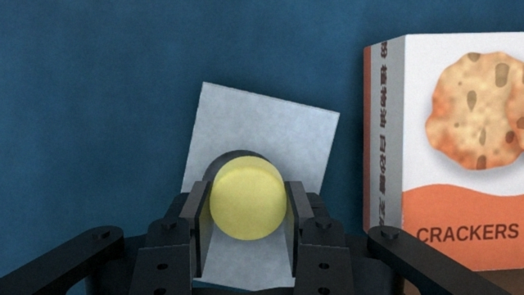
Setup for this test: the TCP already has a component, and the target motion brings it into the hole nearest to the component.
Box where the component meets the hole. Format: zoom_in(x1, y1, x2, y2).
zoom_in(180, 100, 350, 270)
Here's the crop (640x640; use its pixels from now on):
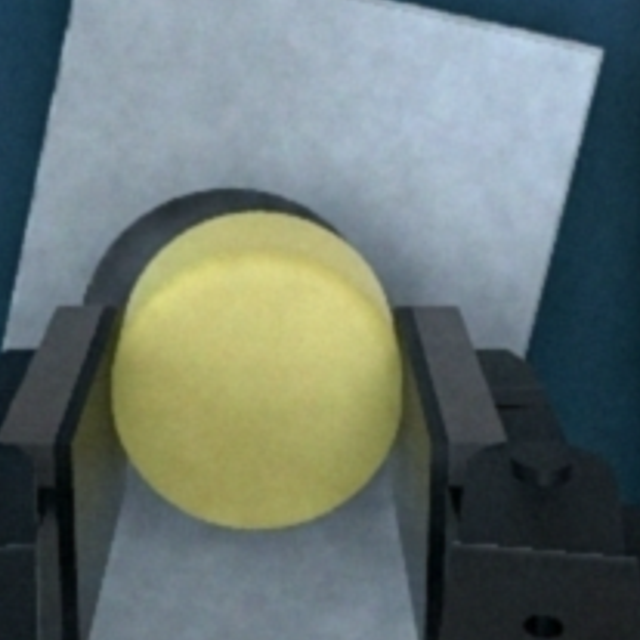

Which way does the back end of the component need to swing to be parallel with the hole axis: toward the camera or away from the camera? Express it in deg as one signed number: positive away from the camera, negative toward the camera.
-3

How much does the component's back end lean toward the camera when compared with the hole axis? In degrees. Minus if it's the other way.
-3

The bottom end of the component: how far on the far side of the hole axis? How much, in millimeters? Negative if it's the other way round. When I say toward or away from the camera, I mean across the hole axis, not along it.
-0.8

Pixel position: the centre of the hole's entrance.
(230, 336)

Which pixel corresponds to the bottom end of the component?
(258, 342)

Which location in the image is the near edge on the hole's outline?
(227, 187)

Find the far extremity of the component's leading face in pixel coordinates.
(260, 469)

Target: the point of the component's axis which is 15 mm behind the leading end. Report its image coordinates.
(257, 388)

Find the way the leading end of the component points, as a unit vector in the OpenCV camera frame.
[-0.03, -0.21, 0.98]

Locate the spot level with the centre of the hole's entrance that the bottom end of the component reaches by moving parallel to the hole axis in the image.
(257, 329)
